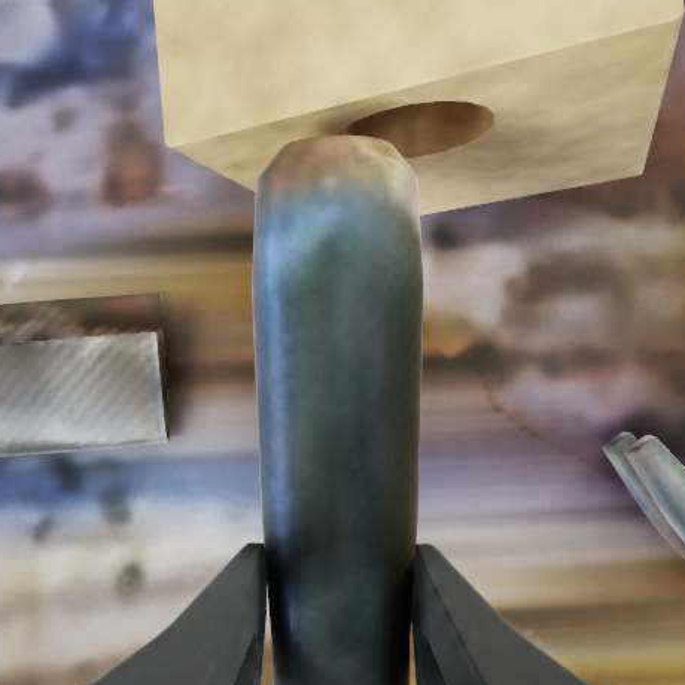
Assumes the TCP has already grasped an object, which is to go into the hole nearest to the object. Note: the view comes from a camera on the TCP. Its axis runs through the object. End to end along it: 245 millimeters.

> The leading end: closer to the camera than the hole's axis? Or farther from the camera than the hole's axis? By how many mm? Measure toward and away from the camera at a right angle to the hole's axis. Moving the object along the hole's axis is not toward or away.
Closer, 14 mm

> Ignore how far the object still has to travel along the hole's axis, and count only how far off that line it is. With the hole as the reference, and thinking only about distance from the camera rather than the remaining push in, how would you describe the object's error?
Closer to the camera than the target

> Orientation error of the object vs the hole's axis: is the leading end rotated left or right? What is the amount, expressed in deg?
Right, 5 degrees

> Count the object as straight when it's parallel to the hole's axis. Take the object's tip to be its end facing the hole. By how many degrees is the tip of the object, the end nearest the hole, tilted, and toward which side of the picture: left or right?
5° to the right

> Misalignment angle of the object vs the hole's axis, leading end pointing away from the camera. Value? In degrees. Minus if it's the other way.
-5

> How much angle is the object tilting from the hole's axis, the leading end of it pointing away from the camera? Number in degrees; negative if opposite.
-5
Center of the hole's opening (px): (413, 133)
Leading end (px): (335, 150)
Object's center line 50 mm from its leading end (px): (338, 453)
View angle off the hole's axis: 69 degrees
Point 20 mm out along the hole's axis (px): (423, 241)
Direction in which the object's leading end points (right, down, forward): [-0.01, -1.00, -0.06]
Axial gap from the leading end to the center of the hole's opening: 7 mm
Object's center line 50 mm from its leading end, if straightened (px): (363, 456)
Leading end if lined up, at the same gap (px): (416, 168)
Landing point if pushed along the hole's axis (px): (332, 111)
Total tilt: 7 degrees
